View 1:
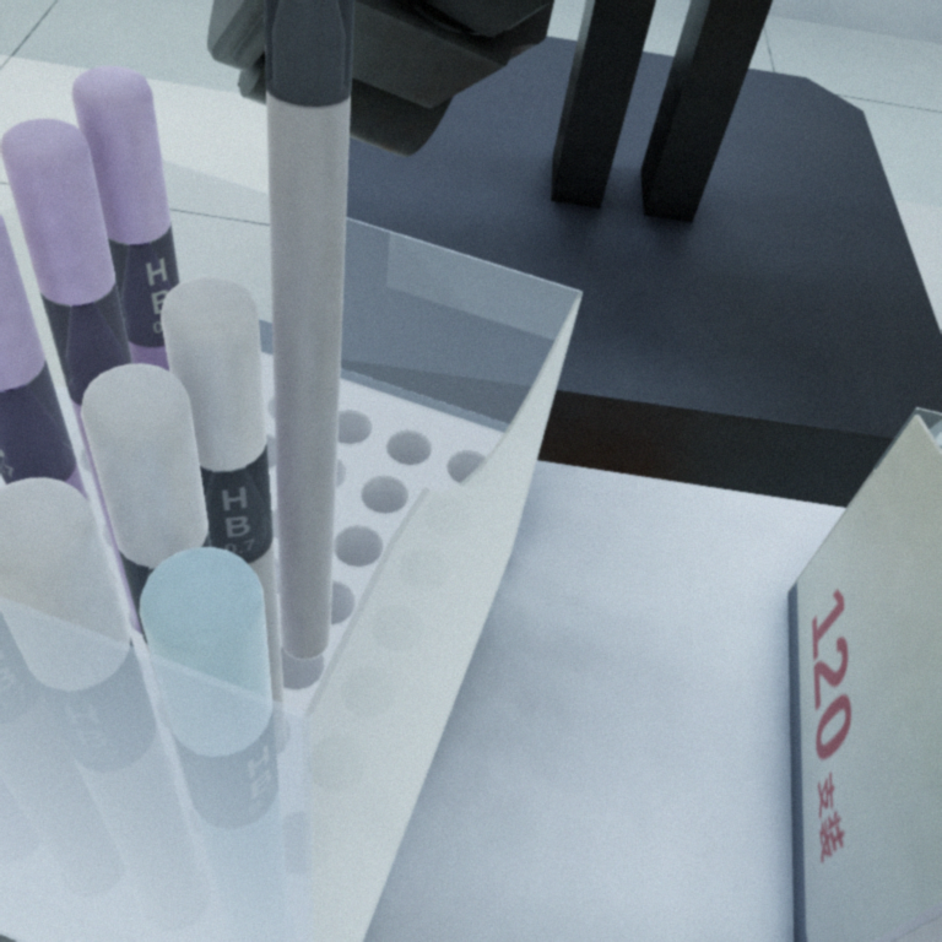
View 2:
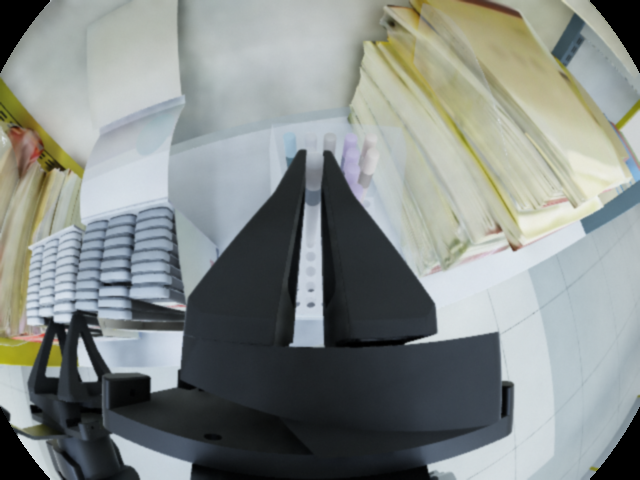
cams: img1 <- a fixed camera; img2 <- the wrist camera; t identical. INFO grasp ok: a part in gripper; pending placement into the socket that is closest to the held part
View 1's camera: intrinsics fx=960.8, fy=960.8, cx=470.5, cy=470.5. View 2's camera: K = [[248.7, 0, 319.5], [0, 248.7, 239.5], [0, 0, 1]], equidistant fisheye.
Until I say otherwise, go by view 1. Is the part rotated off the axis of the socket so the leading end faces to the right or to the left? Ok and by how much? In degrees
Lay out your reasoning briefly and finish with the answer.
Leading end at [305, 642]
50 mm back along its center line: [306, 432]
If it were straight, that would be at [301, 460]
The difference has a component of 5.8 px to the right
At about 7.43 px/mm, that's 5.8 / 7.43 = 0.8 mm
Its top leans asin(0.8 / 50) = 1° that way, so its leading end points to the left
Answer: 1° left
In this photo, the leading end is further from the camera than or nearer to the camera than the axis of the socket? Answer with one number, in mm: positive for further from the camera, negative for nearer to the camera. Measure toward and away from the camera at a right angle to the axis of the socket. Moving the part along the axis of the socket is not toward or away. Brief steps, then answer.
View 1: leading end at [305, 642], socket at [296, 664]
View 2: leading end at [310, 243], socket at [310, 242]
Let g be the gap along the axis, d the offset away from view 1's camera, and s the offset to the right in view 1
s ≈ 1.6 mm
In view 1 it looks 3.6 mm out along the axis: 0.47 g + 0.88 d - 0.01 s = 3.6
In view 2 it looks -1.5 mm out along the axis: 0.34 g - 0.86 d - 0.37 s = -1.5
Solving: g = 3.3 mm, d = 2.4 mm
Answer: 2.4
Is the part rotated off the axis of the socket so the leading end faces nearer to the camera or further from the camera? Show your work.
Leading end at [305, 642]
50 mm back along its center line: [306, 432]
If it were straight, that would be at [301, 460]
The difference has a component of 28.6 px further from the camera
At about 5.58 px/mm, that's 28.6 / 5.58 = 5.1 mm
Its top leans asin(5.1 / 50) = 6° that way, so its leading end points nearer to the camera
Answer: Nearer
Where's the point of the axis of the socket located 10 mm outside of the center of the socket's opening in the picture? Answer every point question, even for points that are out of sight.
[295, 636]
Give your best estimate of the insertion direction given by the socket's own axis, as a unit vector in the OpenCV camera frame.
[-0.12, 0.63, 0.77]
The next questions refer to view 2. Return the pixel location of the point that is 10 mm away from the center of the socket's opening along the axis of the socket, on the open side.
[310, 238]
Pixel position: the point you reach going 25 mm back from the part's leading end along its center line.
[310, 236]
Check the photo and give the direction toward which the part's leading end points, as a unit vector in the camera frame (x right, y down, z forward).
[-0.05, 0.26, 0.97]
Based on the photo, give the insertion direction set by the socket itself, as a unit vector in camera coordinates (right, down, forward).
[-0.02, 0.35, 0.94]
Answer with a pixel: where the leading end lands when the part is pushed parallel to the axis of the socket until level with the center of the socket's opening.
[310, 245]
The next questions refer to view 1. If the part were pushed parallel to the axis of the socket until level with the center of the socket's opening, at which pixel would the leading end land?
[305, 651]
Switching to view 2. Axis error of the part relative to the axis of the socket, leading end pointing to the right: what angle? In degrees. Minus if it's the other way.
-1
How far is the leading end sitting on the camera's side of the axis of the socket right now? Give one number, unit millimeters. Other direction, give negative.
2.8
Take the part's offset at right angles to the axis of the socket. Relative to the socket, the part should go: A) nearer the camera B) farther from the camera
B
